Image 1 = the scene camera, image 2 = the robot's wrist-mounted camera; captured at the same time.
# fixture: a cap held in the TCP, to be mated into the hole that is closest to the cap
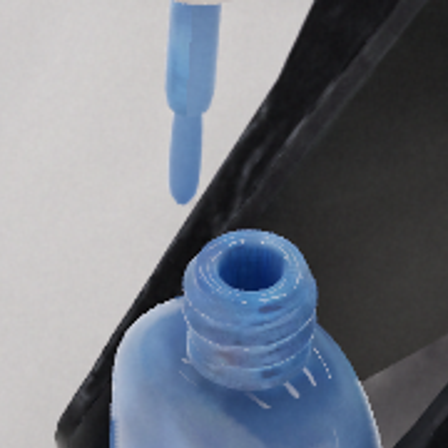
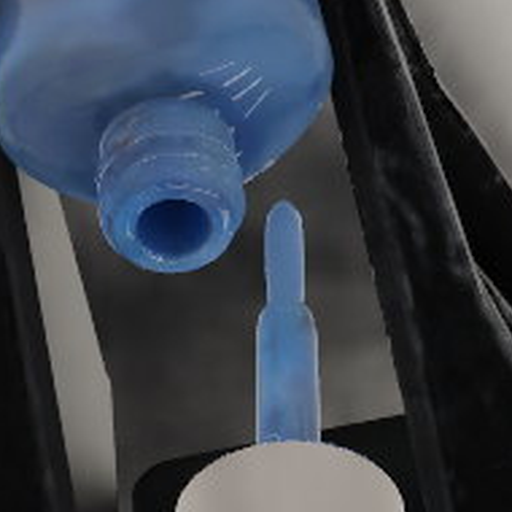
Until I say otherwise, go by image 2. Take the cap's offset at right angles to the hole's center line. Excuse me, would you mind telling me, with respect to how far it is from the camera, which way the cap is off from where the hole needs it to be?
Too near the camera
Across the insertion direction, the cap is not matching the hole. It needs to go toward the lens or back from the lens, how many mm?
Back from the lens, 2.4 mm.
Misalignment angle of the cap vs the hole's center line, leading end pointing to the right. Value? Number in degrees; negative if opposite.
5
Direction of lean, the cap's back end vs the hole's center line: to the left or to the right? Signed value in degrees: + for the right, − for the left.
-5
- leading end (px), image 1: (182, 200)
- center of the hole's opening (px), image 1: (250, 266)
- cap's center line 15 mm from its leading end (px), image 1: (189, 89)
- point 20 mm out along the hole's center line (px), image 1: (253, 107)
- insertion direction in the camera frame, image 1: [-0.03, 0.71, 0.70]
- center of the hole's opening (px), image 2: (173, 228)
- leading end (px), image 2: (283, 206)
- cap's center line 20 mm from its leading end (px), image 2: (286, 376)
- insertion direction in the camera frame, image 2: [-0.15, -0.66, 0.74]
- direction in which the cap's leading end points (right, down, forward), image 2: [-0.06, -0.67, 0.74]
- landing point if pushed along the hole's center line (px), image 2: (281, 192)
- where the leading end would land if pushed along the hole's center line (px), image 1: (182, 214)
